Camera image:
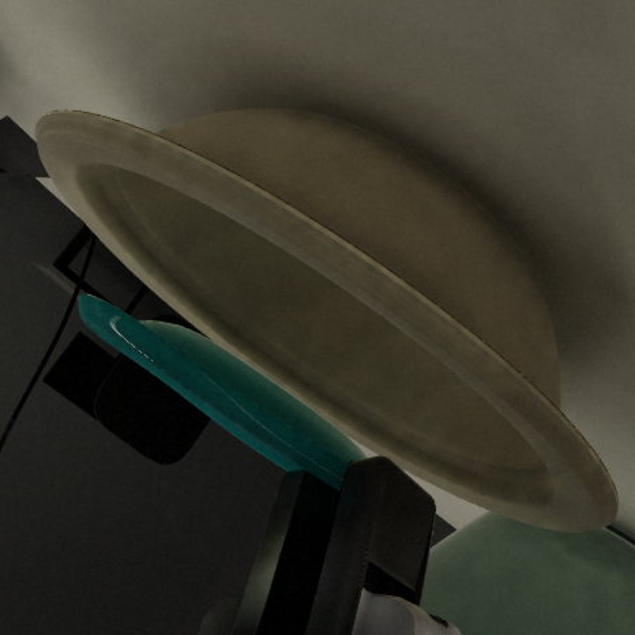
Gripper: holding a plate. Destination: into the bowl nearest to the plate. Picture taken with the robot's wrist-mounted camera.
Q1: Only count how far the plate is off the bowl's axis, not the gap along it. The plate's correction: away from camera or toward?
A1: Toward the camera.
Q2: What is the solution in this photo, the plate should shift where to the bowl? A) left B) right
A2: A
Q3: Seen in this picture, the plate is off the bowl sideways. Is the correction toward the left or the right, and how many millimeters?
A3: Toward the left, 1 mm
